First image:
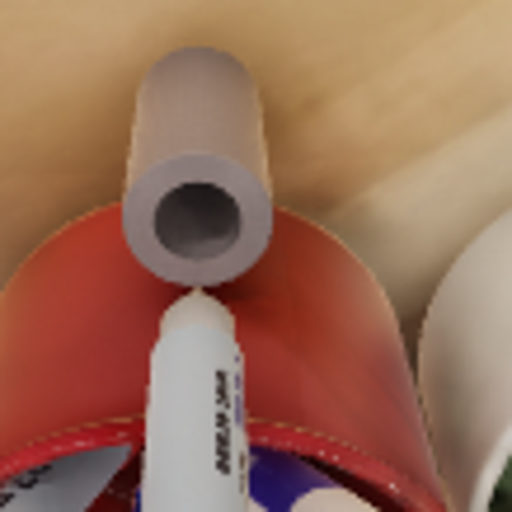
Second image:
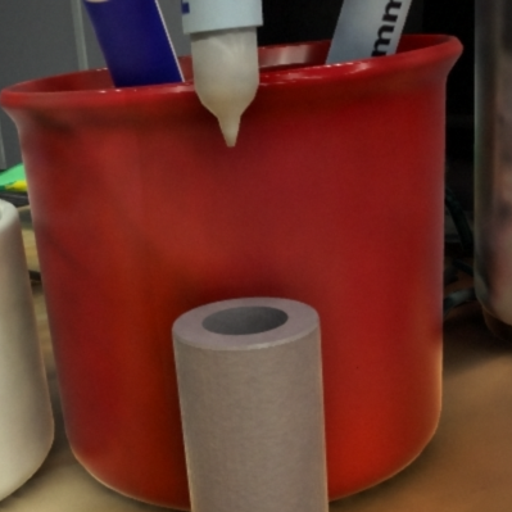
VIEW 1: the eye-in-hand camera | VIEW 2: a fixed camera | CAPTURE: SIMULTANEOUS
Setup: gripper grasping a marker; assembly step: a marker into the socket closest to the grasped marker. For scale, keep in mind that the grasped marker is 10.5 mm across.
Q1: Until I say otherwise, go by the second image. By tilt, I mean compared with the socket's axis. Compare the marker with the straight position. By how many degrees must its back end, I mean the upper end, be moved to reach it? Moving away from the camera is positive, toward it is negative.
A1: -2°
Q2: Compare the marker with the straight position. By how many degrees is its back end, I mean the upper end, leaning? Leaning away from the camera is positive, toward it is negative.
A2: +2°
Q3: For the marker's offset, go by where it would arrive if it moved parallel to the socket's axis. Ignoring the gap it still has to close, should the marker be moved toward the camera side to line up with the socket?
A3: No
